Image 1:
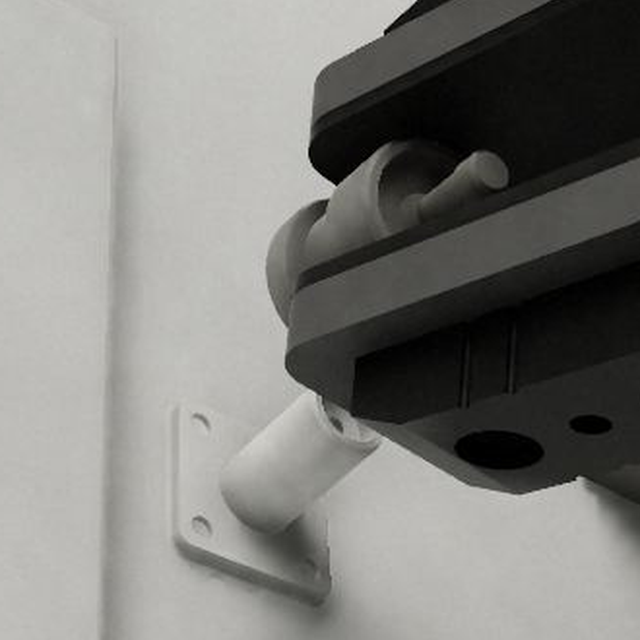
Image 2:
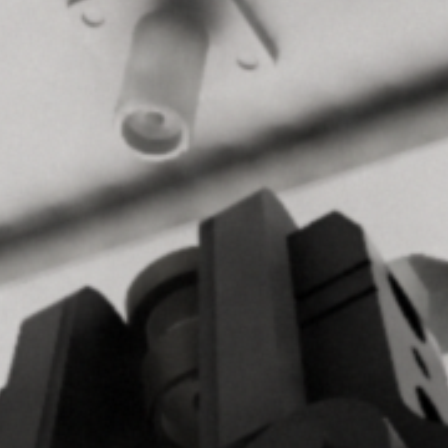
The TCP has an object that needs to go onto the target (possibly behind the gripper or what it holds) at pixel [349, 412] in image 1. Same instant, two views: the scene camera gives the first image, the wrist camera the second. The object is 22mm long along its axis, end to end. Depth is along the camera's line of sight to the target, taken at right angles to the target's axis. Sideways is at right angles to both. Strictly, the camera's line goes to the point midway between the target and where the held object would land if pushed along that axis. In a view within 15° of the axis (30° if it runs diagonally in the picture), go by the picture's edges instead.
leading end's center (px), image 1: [339, 291]
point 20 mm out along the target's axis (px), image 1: [492, 287]
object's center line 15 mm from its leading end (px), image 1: [438, 212]
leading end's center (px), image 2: [198, 295]
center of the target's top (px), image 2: [151, 132]
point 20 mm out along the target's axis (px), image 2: [120, 279]
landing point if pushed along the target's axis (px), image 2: [213, 201]
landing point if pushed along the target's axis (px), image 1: [250, 375]

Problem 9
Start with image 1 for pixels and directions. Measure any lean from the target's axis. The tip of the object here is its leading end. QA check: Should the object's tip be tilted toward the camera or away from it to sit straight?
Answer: The tip should be tilted 15° toward the camera.

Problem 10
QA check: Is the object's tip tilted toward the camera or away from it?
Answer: The tip is tilted 15° away from the camera.

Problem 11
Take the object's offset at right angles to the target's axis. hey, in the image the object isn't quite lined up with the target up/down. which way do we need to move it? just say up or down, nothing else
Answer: down

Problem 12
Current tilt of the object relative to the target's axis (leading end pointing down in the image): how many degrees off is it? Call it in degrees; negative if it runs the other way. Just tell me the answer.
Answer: -4

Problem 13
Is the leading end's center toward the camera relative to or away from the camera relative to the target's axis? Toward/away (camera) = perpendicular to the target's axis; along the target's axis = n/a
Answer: toward
